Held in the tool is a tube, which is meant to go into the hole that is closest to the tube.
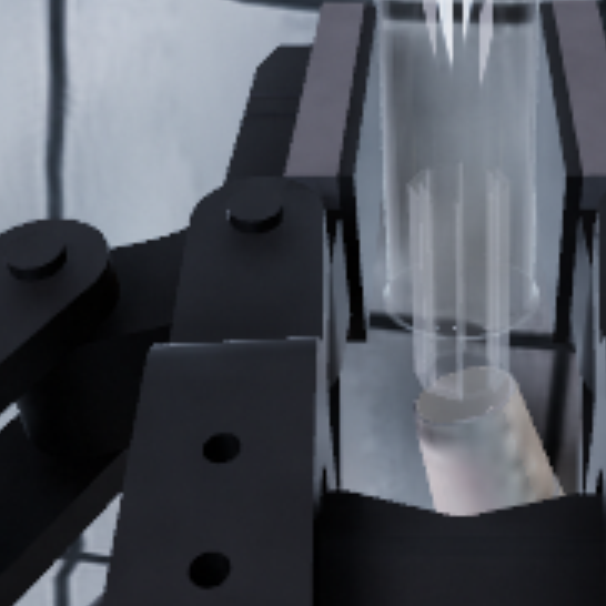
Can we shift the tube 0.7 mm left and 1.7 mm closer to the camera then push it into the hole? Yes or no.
No. Tilt the tube's back end 14° left and 8° farther from the camera, pivoting on its leading end. Then make that move, and guide it straight in.
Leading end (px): (461, 372)
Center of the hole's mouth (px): (463, 394)
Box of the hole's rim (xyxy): [417, 367, 510, 421]
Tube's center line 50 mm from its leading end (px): (457, 24)
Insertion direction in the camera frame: [0.29, 0.89, 0.35]
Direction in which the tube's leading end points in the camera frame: [0.04, 0.88, 0.46]
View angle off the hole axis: 60°
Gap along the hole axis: 2.3 mm
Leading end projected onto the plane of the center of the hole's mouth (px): (466, 386)
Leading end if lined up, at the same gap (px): (458, 380)
